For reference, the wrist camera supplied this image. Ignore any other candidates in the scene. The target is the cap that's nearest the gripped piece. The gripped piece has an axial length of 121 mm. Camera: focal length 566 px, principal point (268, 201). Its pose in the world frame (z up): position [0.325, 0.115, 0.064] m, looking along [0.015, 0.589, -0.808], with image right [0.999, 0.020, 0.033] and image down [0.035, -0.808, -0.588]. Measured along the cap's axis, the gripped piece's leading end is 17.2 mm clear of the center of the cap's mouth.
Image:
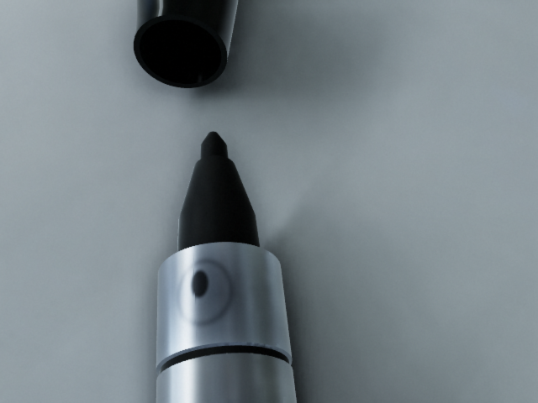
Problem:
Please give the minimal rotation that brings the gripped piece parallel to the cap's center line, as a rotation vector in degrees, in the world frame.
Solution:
[0, 0, -7]

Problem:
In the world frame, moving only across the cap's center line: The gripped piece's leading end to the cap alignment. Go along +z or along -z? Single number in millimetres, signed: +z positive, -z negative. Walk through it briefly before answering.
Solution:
Move right ≈ -6.8 mm, along [0.98, -0.01, -0.18]
Move to the far side ≈ 0.9 mm, along [-0.18, 0.02, -0.98]
z: -6.8 × -0.18 + 0.9 × -0.98 = 0.3 mm
Answer: 0.3

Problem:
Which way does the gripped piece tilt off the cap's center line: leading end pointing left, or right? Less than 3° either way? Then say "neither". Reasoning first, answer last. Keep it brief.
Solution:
Leading end at (212, 133)
30 mm back along its center line: (222, 319)
If it were straight, that would be at (190, 319)
The difference has a component of 31.2 px right
At about 8.31 px/mm, that's 31.2 / 8.31 = 3.8 mm
Its rear end leans asin(3.8 / 30) = 7° that way, so its leading end points left
Answer: Left

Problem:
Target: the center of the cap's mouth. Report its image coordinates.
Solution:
(180, 53)

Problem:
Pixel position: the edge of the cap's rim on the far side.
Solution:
(177, 83)

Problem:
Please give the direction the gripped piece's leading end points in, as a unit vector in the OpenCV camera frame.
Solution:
[-0.10, -0.82, 0.57]

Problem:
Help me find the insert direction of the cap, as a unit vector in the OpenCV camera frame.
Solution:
[0.03, -0.82, 0.58]

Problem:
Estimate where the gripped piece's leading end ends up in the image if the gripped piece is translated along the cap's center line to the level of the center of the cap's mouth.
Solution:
(221, 57)
